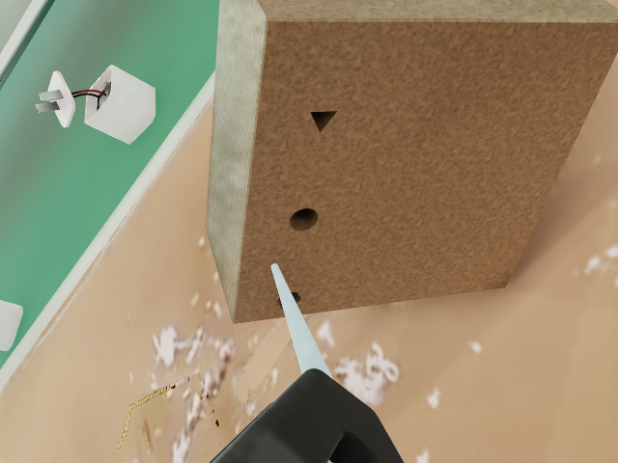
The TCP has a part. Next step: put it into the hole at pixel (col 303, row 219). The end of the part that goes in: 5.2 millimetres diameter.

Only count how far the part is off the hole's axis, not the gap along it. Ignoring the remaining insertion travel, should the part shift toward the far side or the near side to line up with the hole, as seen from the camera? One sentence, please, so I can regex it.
It should shift toward the far side.
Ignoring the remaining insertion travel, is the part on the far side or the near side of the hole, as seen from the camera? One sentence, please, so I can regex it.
It is on the near side.
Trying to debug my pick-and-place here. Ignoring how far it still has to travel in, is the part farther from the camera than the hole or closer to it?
Closer
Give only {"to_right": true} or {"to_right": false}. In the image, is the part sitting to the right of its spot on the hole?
{"to_right": false}
